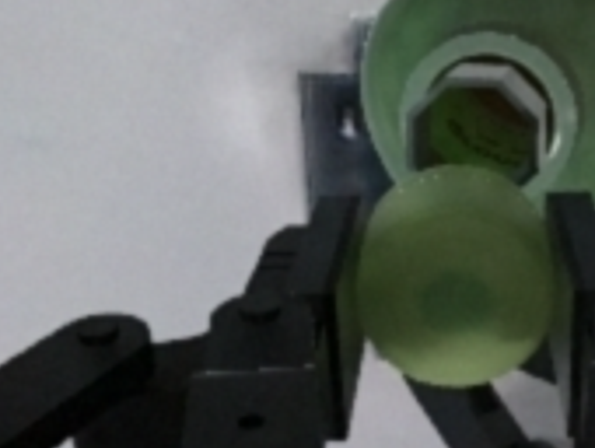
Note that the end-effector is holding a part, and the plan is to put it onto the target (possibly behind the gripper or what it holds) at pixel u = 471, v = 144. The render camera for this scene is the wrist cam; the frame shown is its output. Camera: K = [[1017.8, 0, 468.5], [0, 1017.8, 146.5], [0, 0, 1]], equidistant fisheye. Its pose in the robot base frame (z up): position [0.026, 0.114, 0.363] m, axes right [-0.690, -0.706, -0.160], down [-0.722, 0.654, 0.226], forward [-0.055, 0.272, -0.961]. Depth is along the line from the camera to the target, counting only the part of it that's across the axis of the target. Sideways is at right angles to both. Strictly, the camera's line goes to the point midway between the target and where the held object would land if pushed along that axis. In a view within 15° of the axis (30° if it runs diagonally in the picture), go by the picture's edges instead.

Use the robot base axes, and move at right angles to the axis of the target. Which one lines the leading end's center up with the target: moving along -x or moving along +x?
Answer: +x
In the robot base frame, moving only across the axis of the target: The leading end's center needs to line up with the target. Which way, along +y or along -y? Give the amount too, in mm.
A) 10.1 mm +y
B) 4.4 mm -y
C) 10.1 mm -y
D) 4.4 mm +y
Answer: C
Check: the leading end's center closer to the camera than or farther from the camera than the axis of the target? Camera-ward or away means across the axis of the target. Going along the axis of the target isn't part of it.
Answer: Farther
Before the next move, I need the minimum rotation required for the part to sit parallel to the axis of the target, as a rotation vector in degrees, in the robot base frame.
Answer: [-4, 9, 0]
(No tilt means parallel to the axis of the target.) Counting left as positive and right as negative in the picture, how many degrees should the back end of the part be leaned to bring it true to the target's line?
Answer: 10°
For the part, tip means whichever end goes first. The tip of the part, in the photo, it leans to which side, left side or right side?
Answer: left
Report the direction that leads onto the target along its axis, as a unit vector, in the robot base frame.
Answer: [0.00, 0.00, -1.00]
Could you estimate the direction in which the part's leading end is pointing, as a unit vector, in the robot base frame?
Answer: [0.16, 0.07, -0.98]
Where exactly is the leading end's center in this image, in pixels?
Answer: (456, 253)
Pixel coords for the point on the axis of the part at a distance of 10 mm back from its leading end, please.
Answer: (455, 279)
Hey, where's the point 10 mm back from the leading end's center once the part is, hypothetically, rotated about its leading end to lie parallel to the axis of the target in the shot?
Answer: (444, 275)
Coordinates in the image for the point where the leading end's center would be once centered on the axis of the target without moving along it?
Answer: (456, 164)
